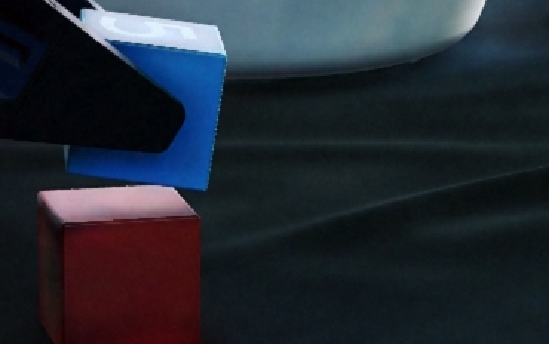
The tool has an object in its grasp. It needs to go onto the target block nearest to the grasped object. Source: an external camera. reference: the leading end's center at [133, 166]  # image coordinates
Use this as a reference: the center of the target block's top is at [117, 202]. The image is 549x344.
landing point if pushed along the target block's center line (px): [133, 206]

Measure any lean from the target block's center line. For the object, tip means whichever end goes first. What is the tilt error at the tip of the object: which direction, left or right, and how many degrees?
Left, 8°

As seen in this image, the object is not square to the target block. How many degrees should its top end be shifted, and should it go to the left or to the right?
8 degrees, to the left
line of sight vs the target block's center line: 76°
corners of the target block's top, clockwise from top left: [35, 189], [171, 182], [201, 216], [61, 223]
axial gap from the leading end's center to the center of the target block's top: 9.0 mm

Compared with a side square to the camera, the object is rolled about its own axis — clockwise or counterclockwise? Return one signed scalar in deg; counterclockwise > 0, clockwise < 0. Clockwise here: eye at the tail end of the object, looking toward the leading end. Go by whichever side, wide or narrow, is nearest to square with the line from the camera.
4
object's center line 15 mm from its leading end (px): [143, 98]

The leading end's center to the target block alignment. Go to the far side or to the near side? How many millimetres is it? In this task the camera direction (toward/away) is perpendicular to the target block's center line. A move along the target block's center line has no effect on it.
3.4 mm to the far side
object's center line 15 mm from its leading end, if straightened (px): [133, 97]

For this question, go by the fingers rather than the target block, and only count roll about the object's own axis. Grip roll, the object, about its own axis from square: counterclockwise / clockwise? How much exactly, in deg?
2° clockwise
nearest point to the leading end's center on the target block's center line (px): [117, 162]

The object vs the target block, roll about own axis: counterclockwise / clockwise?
clockwise
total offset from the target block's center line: 4.8 mm
